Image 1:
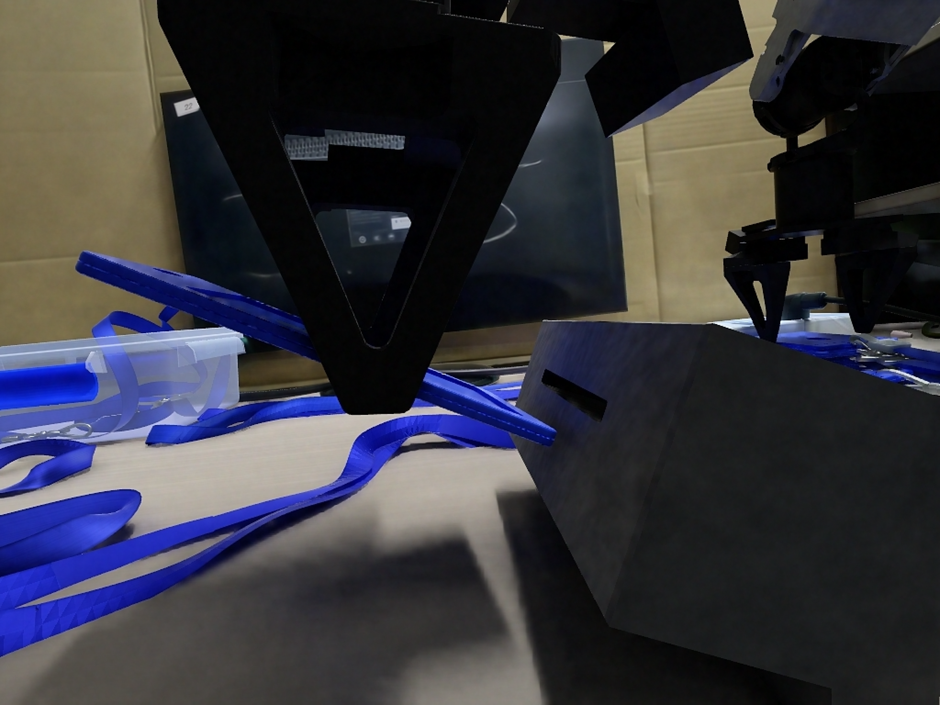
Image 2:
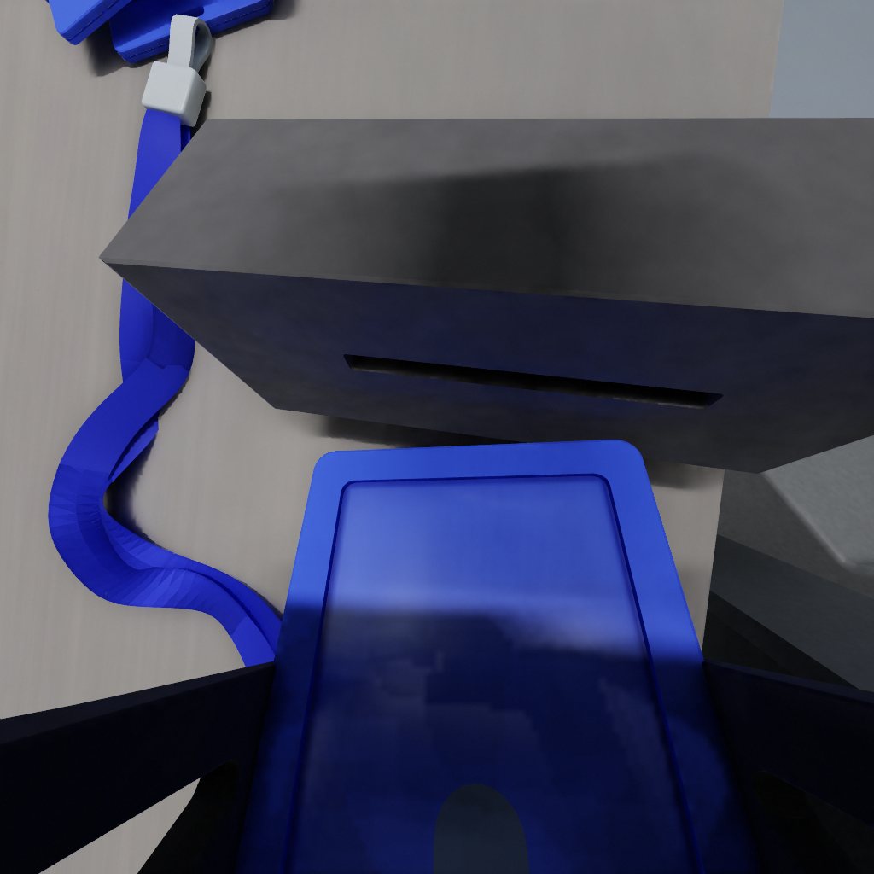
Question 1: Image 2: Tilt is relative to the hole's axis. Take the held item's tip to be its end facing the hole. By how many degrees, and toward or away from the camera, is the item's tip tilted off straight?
5 degrees, away from the camera.

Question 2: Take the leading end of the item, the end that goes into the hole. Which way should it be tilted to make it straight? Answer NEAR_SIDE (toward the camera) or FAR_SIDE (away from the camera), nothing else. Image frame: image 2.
NEAR_SIDE

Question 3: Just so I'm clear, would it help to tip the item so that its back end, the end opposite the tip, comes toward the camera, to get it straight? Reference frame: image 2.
No

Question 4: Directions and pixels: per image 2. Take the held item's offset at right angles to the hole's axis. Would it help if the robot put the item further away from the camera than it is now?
No

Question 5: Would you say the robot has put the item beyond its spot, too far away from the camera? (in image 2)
Yes

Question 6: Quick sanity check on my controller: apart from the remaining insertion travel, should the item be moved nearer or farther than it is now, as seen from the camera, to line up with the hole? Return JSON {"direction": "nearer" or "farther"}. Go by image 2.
{"direction": "nearer"}

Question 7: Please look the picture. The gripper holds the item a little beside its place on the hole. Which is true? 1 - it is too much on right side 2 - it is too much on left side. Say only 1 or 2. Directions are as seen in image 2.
2

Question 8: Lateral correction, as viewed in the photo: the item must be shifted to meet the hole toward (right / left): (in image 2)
Right

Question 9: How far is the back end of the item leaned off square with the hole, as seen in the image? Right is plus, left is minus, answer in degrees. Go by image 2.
10°

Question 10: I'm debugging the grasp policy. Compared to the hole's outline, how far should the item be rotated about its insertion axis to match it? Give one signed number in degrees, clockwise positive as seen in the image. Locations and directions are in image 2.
3°

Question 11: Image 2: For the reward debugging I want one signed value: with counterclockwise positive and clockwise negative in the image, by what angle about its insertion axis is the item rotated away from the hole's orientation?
3°

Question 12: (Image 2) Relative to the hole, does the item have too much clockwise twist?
No.
